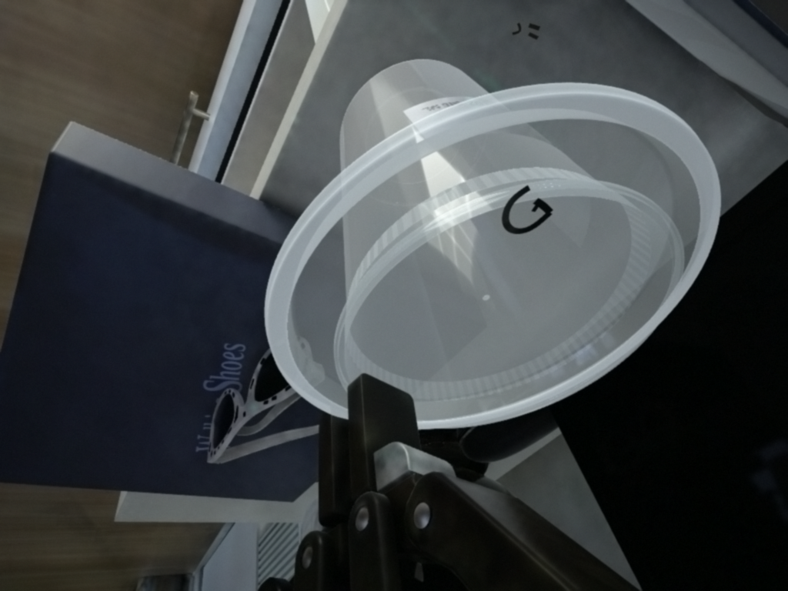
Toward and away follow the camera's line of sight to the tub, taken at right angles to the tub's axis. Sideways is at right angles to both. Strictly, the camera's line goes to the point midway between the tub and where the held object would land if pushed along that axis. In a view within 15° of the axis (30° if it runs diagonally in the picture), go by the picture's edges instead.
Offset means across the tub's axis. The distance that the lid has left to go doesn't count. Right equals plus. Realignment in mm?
1 mm

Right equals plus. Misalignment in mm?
-1 mm

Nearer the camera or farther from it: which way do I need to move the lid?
Farther from it.

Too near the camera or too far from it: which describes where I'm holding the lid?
Too near the camera.

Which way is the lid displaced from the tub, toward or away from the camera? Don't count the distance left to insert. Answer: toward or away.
toward

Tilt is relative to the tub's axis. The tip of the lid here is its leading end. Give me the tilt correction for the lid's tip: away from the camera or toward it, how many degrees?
Away from the camera, 2°
